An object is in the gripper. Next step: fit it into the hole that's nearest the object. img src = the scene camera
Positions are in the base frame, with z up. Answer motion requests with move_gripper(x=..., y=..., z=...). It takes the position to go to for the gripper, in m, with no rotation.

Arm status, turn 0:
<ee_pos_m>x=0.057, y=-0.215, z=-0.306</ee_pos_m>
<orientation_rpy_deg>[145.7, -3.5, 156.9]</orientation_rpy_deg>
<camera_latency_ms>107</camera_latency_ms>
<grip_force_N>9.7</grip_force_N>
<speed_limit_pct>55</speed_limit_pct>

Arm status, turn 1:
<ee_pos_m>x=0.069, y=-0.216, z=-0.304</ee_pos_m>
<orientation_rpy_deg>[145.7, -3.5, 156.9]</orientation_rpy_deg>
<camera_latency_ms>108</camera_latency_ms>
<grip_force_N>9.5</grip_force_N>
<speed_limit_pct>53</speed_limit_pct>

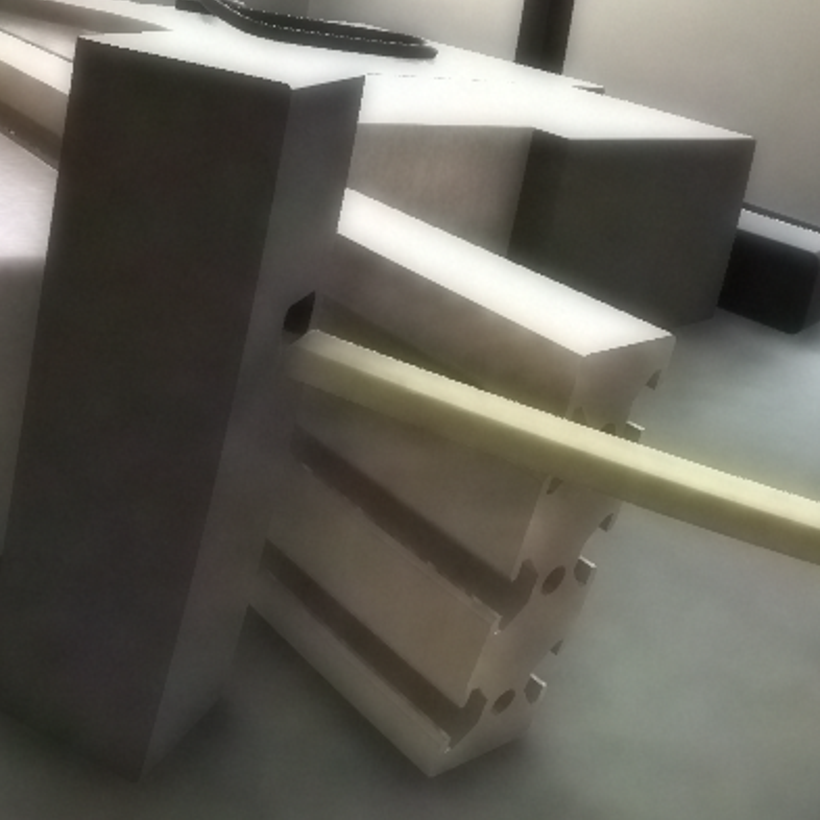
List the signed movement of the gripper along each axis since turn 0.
x=0.012, y=-0.001, z=0.002

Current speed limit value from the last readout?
53%
